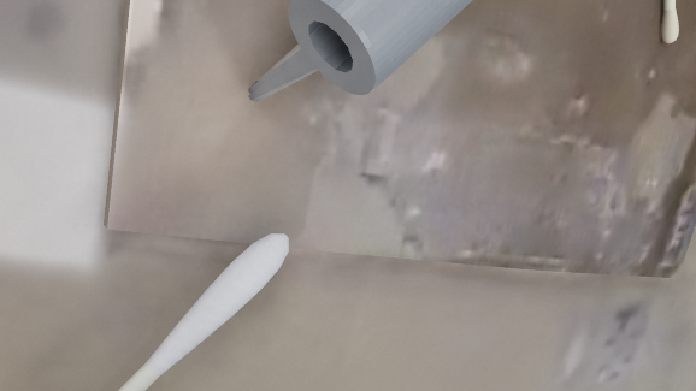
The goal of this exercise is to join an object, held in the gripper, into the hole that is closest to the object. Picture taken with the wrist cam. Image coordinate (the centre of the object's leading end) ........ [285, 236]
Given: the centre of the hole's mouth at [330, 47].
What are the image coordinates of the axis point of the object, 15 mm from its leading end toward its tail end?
[199, 323]
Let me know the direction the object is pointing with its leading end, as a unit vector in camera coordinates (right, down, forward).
[0.70, -0.69, 0.15]
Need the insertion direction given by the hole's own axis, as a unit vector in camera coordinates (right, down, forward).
[0.73, -0.67, 0.08]
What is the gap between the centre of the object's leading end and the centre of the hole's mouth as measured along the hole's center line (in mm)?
13.9 mm
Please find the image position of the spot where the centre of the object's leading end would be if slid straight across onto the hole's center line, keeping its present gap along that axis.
[230, 137]
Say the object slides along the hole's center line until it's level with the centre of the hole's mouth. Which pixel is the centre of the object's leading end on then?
[366, 161]
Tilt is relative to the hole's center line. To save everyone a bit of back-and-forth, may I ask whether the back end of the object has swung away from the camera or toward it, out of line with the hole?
Toward
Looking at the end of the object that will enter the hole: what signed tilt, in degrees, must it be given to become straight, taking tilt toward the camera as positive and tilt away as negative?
4°
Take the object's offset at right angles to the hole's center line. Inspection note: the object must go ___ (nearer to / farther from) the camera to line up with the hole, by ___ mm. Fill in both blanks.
Nearer to, 13.7 mm
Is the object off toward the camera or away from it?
away
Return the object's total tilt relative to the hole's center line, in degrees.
4 degrees
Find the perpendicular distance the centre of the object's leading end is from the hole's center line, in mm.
18.3 mm
